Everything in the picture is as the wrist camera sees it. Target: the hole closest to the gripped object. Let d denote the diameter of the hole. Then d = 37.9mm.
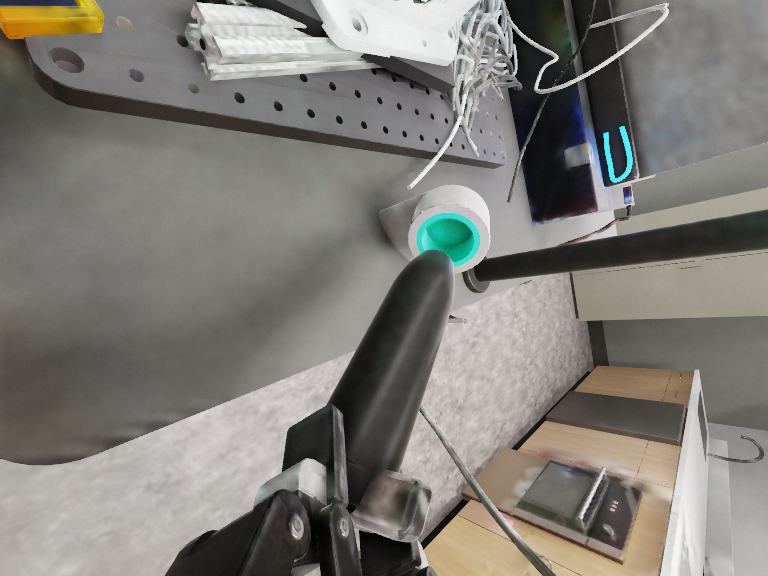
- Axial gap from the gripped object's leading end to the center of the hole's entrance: 26.9 mm
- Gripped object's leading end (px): [435, 263]
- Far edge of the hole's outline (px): [443, 262]

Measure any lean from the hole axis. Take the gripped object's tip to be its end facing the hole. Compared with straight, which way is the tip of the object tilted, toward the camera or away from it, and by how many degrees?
Toward the camera, 5°

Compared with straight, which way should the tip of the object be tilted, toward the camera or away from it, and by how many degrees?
Away from the camera, 5°

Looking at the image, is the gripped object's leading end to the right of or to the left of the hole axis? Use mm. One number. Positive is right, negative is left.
-5.6

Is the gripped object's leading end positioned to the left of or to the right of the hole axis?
Left
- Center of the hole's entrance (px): [447, 241]
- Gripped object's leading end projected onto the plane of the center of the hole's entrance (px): [439, 242]

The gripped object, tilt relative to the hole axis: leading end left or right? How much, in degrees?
9° right

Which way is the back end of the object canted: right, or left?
It's canted left.
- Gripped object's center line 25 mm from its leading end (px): [425, 287]
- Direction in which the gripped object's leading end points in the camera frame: [0.37, -0.66, 0.65]
